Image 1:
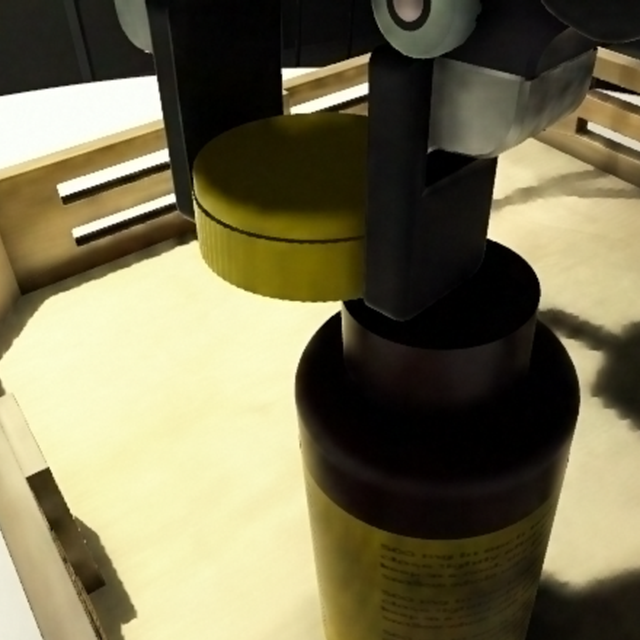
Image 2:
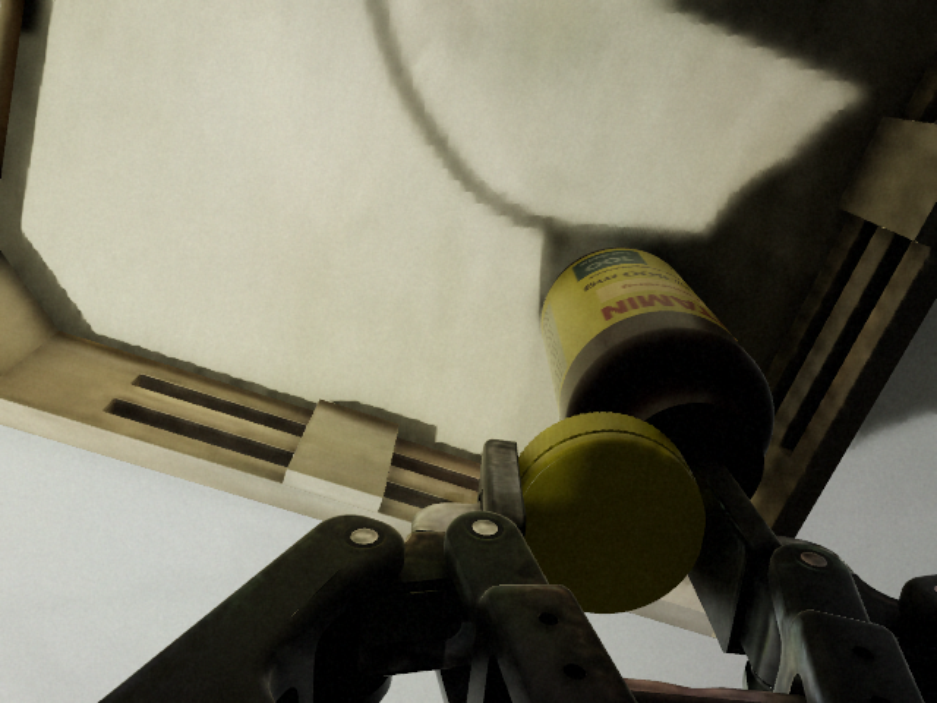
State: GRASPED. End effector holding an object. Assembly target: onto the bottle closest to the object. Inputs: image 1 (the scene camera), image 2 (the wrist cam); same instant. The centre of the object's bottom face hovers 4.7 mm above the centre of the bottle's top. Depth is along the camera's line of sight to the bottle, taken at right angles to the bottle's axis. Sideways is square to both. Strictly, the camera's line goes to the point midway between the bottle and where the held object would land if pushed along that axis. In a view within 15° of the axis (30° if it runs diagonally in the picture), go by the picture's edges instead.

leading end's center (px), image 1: [319, 236]
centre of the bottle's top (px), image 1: [438, 284]
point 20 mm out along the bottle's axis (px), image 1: [444, 172]
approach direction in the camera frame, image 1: [0.07, 0.75, 0.66]
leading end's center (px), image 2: [598, 498]
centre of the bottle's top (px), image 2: [690, 469]
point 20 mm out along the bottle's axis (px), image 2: [715, 519]
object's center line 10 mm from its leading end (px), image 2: [605, 520]
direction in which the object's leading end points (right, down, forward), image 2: [0.02, -0.28, 0.96]
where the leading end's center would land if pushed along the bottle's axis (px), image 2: [595, 486]
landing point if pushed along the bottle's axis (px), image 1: [320, 259]
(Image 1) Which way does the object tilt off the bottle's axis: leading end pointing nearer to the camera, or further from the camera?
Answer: nearer
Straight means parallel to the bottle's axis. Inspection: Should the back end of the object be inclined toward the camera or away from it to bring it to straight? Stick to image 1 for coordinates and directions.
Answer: The back end should be inclined 4° toward the camera.
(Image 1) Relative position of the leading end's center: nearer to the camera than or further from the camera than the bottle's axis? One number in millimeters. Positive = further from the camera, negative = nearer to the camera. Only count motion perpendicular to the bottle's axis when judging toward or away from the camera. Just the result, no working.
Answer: 7.9
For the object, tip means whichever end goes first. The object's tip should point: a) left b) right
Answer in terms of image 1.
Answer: b
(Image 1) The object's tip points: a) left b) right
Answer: a
